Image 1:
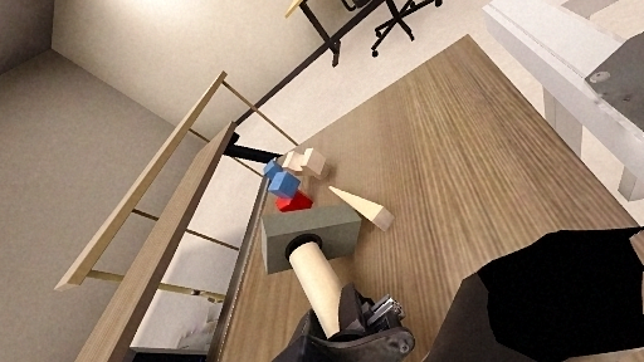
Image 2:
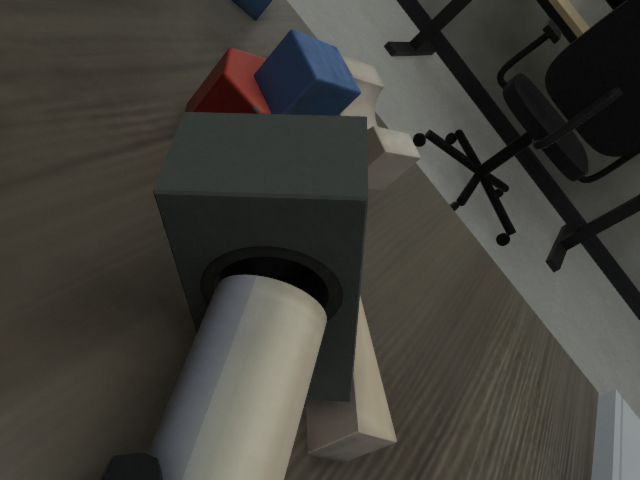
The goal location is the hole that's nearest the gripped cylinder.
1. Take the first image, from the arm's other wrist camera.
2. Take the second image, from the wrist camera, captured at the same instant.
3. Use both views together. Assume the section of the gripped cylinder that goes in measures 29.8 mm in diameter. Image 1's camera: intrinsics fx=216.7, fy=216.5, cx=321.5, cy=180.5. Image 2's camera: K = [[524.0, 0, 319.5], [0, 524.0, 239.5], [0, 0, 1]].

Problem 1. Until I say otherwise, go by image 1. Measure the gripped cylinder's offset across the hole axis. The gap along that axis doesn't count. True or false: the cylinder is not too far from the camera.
True
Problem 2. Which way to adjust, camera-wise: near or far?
Far.
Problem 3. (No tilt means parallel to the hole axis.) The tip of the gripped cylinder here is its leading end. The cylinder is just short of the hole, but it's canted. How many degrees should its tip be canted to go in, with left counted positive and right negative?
-5°
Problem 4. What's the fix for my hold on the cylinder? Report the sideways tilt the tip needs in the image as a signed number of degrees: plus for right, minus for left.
5°
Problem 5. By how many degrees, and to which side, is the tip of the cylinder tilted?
5° to the left
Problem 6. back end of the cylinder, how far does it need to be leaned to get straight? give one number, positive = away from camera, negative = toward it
-15°
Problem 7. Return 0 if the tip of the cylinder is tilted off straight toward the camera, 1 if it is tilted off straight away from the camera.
0
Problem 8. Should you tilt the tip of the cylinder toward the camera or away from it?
away
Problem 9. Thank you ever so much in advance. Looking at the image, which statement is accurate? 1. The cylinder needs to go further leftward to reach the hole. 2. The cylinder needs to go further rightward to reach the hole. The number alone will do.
2
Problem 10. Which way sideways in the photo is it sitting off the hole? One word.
left
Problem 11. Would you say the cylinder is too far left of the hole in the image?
Yes
